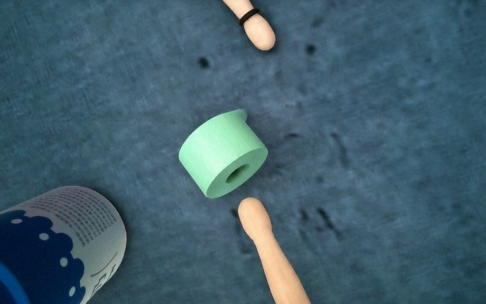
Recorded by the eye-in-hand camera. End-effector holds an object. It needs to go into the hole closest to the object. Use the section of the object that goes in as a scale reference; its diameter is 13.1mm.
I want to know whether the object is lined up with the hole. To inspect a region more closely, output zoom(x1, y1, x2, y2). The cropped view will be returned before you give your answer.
zoom(170, 100, 370, 300)
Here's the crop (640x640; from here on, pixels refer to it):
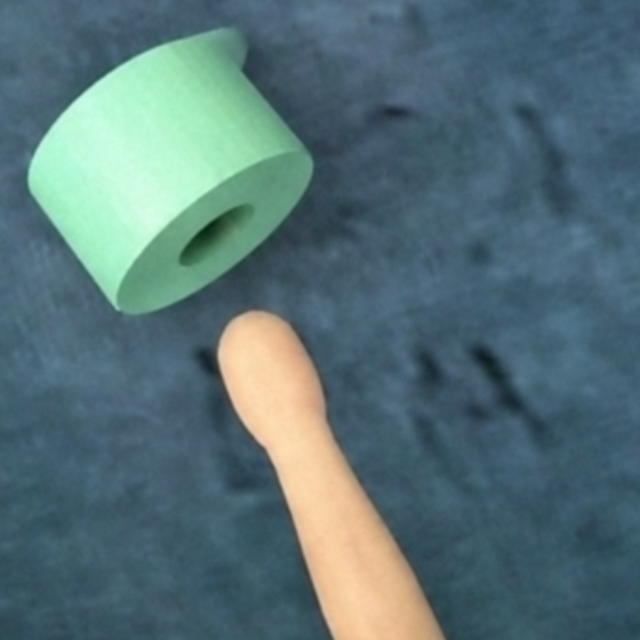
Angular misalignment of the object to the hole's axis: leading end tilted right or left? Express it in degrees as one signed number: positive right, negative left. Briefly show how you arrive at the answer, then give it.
Leading end at [242, 315]
30 mm back along its center line: [327, 504]
If it were straight, that would be at [368, 479]
The difference has a component of 48.7 px left
At about 7.01 px/mm, that's 48.7 / 7.01 = 6.9 mm
Its back end leans asin(6.9 / 30) = 13° that way, so its leading end points right
Final answer: 13
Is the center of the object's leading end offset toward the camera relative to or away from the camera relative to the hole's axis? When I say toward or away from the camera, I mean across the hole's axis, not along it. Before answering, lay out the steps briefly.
Leading end at [242, 315], hole at [217, 235]
Gap along the axis ≈ 11.2 mm
Pushed straight in, it lands at [198, 259]
Its miss has a component of 7.1 px away from the camera
Scale that way ≈ 2.0 px/mm
Offset = 7.1 / 2.0 = 3.6 mm
Final answer: away
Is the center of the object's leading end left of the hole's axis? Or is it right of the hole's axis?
left
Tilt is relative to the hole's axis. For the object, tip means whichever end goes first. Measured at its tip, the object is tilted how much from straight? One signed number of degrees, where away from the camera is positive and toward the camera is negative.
-9°
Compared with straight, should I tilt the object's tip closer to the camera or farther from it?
Farther from the camera.
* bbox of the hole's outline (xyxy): [178, 203, 254, 266]
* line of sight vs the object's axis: 85°
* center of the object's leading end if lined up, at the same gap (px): [261, 292]
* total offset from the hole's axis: 5.6 mm
